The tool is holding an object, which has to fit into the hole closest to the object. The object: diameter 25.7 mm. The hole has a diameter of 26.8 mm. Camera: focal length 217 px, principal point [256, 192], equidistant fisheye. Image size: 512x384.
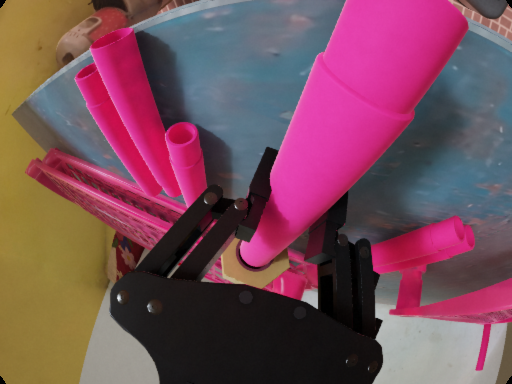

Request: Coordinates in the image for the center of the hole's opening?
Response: [255, 252]
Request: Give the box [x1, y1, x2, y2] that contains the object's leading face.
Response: [240, 234, 273, 266]
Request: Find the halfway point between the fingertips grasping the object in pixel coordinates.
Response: [301, 177]
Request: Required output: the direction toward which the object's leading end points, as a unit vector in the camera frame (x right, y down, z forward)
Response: [-0.17, 0.49, 0.86]
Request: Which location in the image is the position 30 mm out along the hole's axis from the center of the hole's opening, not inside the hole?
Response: [262, 244]
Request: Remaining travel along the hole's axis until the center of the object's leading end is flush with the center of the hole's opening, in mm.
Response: Can't tell exactly when looking along the axis: probably 0 to 13 mm. A side view would settle it.
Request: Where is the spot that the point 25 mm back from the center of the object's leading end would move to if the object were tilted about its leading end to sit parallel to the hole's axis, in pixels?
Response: [262, 243]
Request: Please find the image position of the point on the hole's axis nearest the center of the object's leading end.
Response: [256, 251]
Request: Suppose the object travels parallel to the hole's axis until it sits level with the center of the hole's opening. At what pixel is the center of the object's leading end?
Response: [255, 251]
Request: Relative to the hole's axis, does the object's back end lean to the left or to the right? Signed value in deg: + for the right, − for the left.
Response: 1
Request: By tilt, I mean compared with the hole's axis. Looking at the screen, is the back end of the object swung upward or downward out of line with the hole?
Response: upward
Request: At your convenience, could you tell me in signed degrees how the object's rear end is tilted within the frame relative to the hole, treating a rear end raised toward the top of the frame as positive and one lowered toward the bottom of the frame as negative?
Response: +4°
